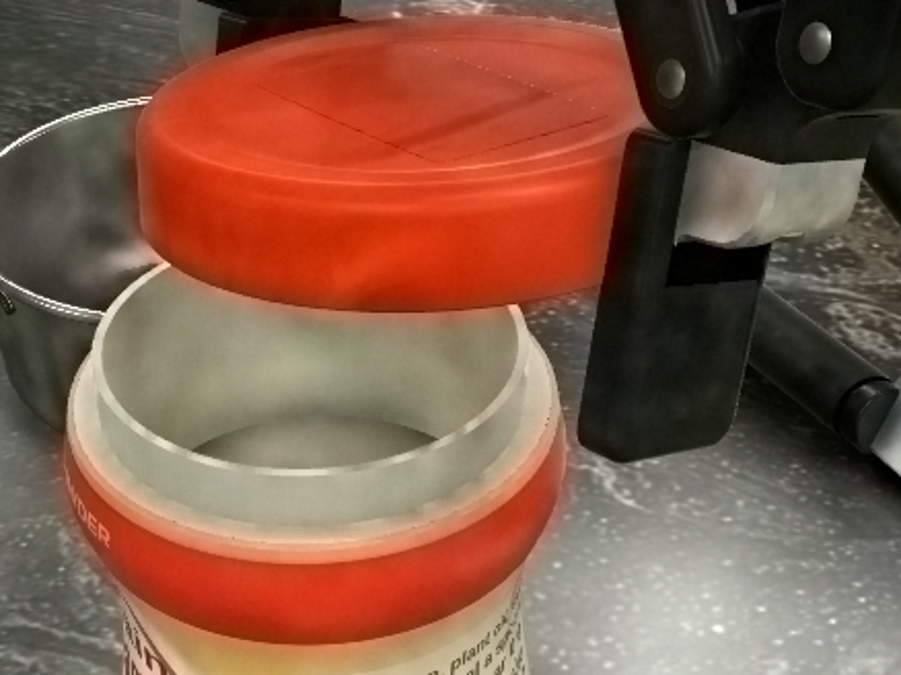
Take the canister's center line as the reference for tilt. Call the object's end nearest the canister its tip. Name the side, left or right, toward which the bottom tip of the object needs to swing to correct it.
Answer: left
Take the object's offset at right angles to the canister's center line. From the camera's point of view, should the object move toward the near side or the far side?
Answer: Toward the far side.
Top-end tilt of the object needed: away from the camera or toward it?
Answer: The top end needs tilting 10° toward the camera.
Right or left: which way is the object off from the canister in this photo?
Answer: It's off to the right.
